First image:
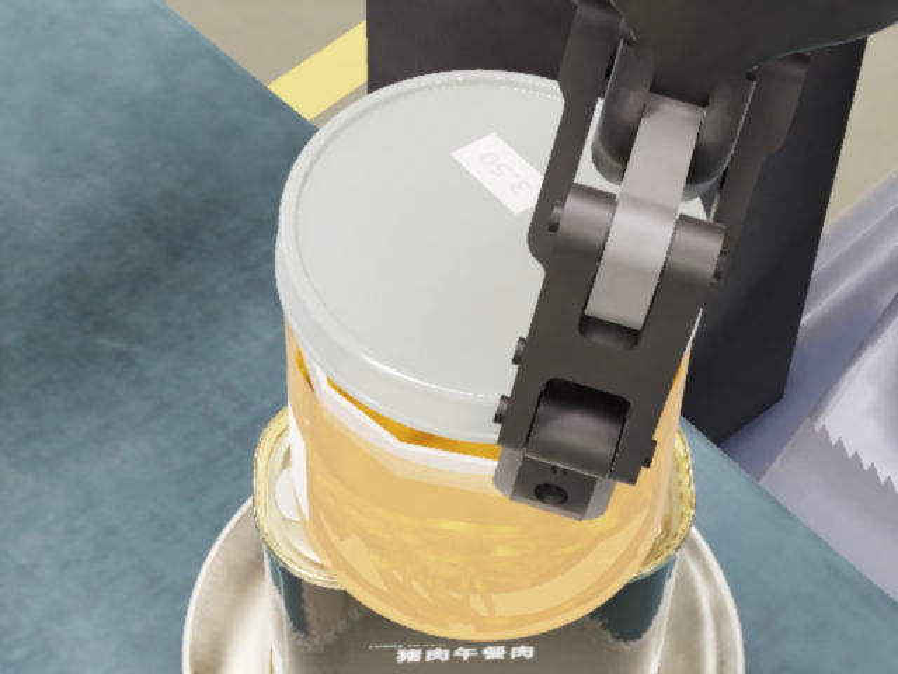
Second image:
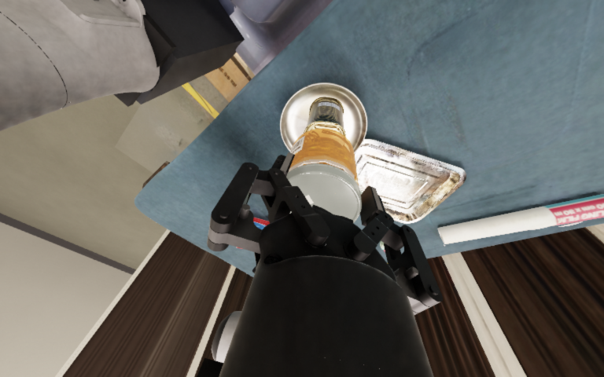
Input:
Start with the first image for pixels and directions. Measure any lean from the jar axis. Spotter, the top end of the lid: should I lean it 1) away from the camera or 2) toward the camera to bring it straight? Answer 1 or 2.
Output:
2

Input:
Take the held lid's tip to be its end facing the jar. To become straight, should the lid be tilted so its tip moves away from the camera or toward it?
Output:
It should be tilted so its tip moves away from the camera.

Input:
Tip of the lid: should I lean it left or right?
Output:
Right.

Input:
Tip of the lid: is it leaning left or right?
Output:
Left.

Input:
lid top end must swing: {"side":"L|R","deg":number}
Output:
{"side":"L","deg":3}
